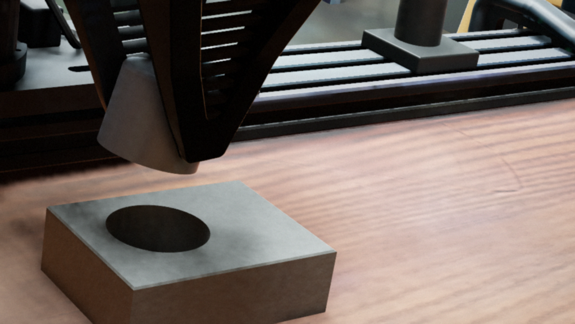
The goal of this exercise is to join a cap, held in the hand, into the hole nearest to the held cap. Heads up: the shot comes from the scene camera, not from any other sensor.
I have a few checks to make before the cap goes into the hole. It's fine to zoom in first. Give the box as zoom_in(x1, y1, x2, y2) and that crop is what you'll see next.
zoom_in(0, 30, 280, 310)
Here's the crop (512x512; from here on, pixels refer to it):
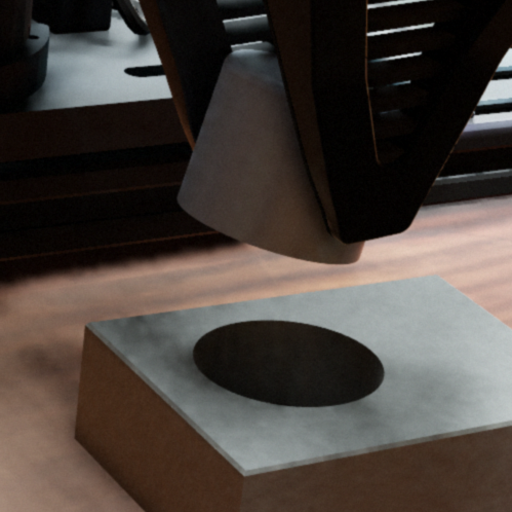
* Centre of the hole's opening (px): (289, 362)
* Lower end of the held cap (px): (269, 226)
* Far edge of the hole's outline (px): (293, 321)
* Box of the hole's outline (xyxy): [192, 320, 383, 406]
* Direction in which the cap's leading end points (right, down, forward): [-0.33, 0.92, 0.20]
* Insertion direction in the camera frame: [-0.16, 0.91, 0.37]
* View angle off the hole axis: 64°
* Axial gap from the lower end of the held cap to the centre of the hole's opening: 23.2 mm
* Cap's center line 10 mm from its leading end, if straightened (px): (276, 171)
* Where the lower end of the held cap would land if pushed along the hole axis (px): (253, 350)
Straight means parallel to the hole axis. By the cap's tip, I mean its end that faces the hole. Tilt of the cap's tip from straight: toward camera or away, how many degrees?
Toward, 9°
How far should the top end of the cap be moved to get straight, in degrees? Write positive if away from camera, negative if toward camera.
-9°
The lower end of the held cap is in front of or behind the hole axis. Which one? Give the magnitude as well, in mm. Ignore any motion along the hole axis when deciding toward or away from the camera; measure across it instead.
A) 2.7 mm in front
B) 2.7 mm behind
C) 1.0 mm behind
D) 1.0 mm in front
B
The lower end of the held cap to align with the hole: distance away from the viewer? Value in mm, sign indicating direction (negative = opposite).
-2.7
